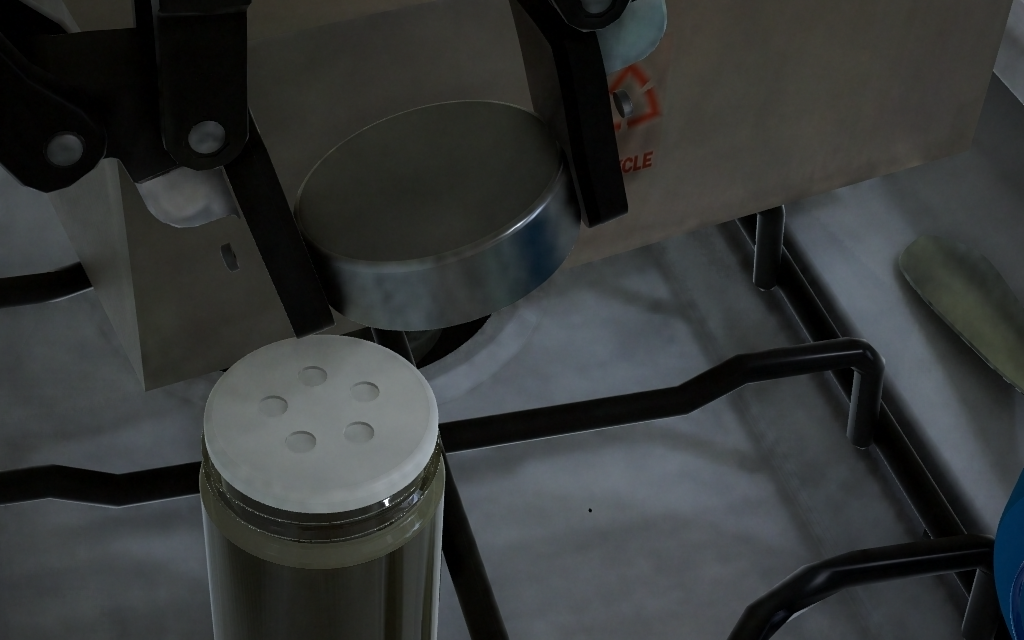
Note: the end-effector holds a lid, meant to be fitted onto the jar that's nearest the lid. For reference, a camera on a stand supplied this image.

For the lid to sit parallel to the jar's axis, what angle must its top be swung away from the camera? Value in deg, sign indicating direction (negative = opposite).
-3

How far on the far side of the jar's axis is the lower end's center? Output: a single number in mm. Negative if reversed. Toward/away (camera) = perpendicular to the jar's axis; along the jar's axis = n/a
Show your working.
Lower end at (447, 241), jar at (321, 409)
Gap along the axis ≈ 28.0 mm
Pushed straight on, it lands at (441, 366)
Its miss has a component of 43.2 px away from the camera
Scale that way ≈ 4.05 px/mm
Offset = 43.2 / 4.05 = 10.7 mm
Answer: 10.7

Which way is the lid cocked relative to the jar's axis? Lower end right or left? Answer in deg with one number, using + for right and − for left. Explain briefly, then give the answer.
Lower end at (447, 241)
10 mm back along its center line: (432, 192)
If it were straight, that would be at (449, 192)
The difference has a component of 17.5 px left
At about 6.29 px/mm, that's 17.5 / 6.29 = 2.8 mm
Its top leans asin(2.8 / 10) = 16° that way, so its lower end points right
Answer: 16
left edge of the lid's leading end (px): (316, 270)
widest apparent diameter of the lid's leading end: 273 px
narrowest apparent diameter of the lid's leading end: 157 px
